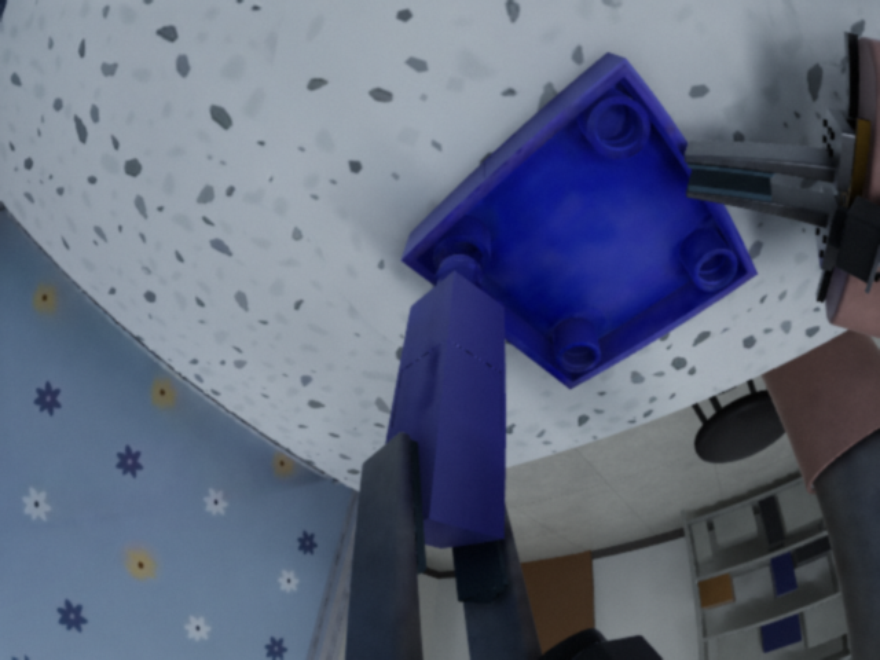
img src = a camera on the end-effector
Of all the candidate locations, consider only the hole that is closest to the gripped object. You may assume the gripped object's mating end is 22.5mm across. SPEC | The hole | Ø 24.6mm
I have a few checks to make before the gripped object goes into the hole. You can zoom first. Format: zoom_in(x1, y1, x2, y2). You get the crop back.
zoom_in(380, 160, 660, 440)
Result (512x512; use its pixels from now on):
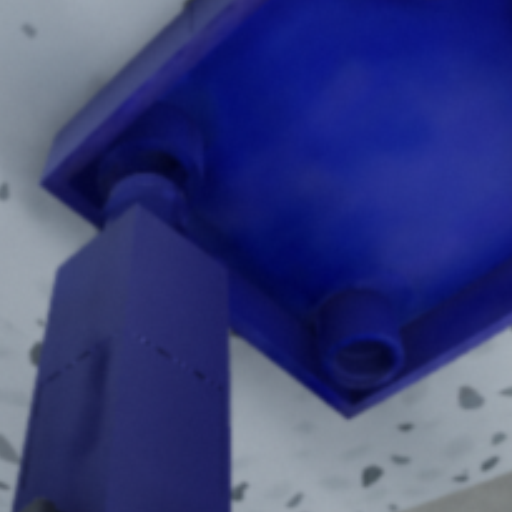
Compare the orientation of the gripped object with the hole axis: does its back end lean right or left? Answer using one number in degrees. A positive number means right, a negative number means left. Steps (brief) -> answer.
Leading end at [147, 202]
50 mm back along its center line: [134, 346]
If it were straight, that would be at [132, 333]
The difference has a component of 3.7 px right
At about 4.53 px/mm, that's 3.7 / 4.53 = 0.8 mm
Its back end leans asin(0.8 / 50) = 1° that way, so its leading end points left
Final answer: 1
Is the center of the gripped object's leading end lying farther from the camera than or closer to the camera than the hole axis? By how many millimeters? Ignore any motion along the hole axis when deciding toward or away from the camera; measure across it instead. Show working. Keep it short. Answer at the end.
Leading end at [147, 202], hole at [149, 183]
Gap along the axis ≈ 29.3 mm
Pushed straight in, it lands at [152, 146]
Its miss has a component of 37.0 px closer to the camera
Scale that way ≈ 2.75 px/mm
Offset = 37.0 / 2.75 = 13.5 mm
Final answer: Closer, 13.5 mm
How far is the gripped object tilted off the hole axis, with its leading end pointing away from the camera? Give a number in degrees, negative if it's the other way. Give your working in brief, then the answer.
Leading end at [147, 202]
50 mm back along its center line: [134, 346]
If it were straight, that would be at [132, 333]
The difference has a component of 13.1 px farther from the camera
At about 3.16 px/mm, that's 13.1 / 3.16 = 4.1 mm
Its back end leans asin(4.1 / 50) = 5° that way, so its leading end points closer to the camera
Final answer: -5
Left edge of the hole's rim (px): [109, 179]
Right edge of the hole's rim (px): [190, 188]
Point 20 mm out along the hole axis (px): [145, 221]
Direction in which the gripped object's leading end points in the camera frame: [0.09, -0.74, 0.66]
